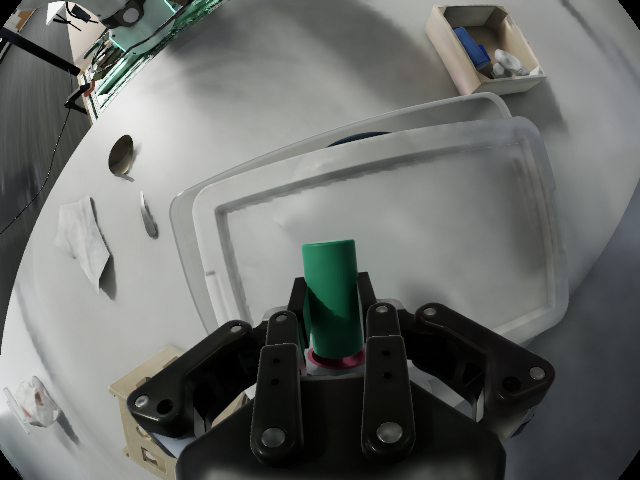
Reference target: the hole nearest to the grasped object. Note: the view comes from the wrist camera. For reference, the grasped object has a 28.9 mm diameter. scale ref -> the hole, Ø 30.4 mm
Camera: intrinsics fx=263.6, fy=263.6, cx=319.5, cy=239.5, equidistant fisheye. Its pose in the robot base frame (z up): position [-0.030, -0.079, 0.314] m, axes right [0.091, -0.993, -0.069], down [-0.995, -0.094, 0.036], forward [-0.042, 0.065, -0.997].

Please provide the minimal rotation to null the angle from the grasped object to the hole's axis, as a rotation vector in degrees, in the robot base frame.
[0, 0, -6]

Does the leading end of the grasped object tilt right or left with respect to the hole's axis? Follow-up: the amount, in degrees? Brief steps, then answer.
Leading end at (338, 347)
50 mm back along its center line: (329, 262)
If it were straight, that would be at (340, 262)
The difference has a component of 10.5 px left
At about 1.87 px/mm, that's 10.5 / 1.87 = 5.6 mm
Its tail end leans asin(5.6 / 50) = 6° that way, so its leading end points right
=> 6° right

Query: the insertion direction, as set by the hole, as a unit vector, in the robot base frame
[-1.00, -0.08, 0.00]

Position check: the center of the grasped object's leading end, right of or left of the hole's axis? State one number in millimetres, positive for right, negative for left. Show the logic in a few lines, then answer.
Leading end at (338, 347), hole at (338, 354)
Gap along the axis ≈ 4.3 mm
Pushed straight in, it lands at (338, 354)
Its miss has a component of 0.0 px left
Scale that way ≈ 1.73 px/mm
Offset = 0.0 / 1.73 = 0.0 mm
=> 0.0

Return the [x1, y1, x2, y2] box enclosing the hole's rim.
[311, 344, 364, 367]

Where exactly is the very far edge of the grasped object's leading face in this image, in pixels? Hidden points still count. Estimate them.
(338, 338)

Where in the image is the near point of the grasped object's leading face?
(337, 359)

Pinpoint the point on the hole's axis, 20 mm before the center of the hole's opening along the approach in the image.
(339, 322)

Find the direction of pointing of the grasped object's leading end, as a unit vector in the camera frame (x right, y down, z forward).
[0.10, 0.99, 0.03]
